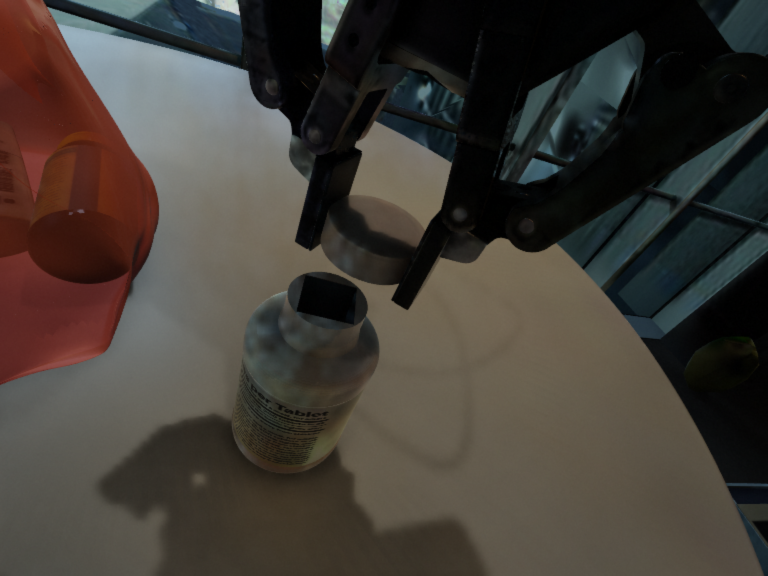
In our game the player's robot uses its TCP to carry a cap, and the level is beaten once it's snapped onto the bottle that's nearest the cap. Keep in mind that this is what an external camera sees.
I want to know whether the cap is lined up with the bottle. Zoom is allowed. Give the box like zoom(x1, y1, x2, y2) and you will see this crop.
zoom(230, 190, 430, 390)
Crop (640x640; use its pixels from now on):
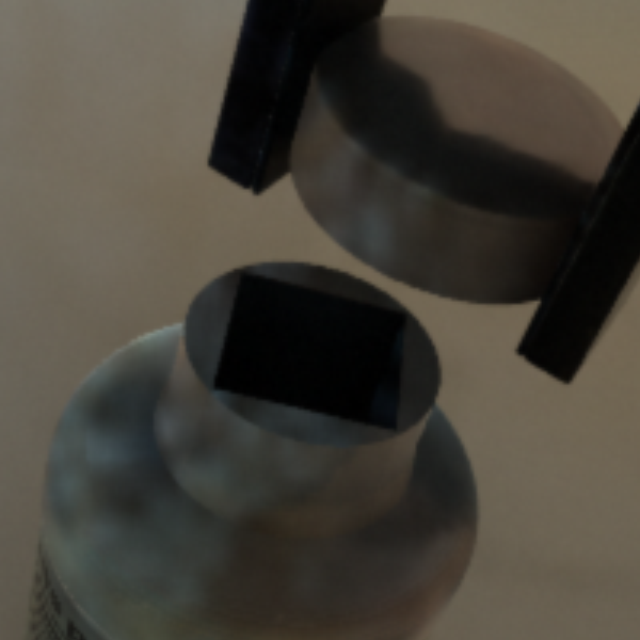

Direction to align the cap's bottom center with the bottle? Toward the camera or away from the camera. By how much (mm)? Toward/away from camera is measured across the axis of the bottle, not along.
toward, 18.1 mm

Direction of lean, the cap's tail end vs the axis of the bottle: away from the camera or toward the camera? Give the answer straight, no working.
toward
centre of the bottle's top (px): [316, 347]
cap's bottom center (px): [447, 192]
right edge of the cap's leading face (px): [594, 247]
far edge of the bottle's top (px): [346, 271]
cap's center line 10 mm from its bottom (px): [472, 127]
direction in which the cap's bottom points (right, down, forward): [-0.33, 0.70, 0.63]
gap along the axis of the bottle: 15.0 mm
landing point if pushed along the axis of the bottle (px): [412, 283]
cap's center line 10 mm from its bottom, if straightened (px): [472, 125]
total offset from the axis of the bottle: 20.0 mm
